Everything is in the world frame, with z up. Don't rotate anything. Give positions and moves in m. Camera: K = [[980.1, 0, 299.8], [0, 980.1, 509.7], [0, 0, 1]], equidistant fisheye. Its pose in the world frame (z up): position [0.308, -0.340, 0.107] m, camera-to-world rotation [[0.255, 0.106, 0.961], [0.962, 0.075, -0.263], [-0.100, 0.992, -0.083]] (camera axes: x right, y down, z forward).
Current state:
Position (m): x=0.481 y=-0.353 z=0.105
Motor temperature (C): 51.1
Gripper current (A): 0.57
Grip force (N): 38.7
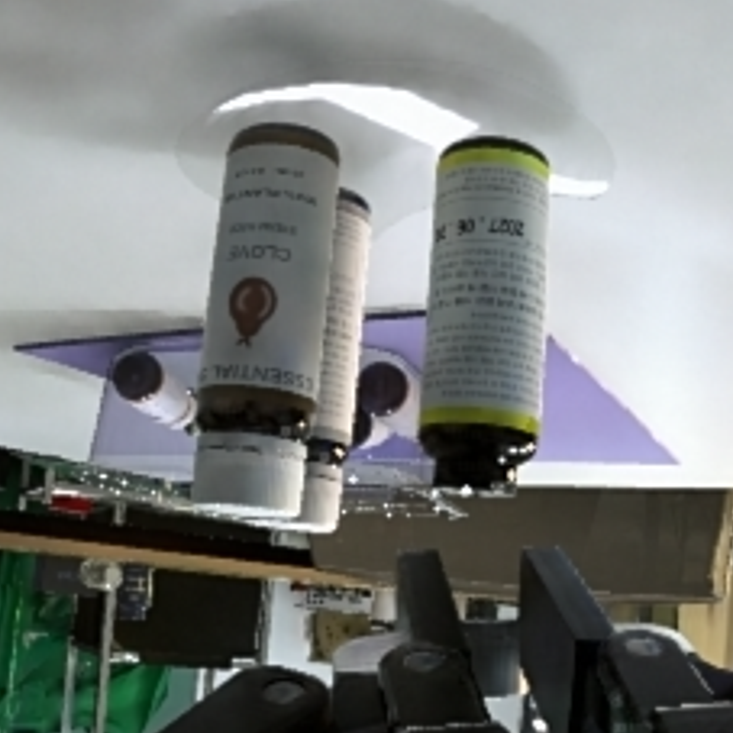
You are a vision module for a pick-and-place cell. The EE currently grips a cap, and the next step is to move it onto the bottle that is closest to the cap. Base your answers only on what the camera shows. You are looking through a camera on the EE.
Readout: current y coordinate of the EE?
-0.353 m
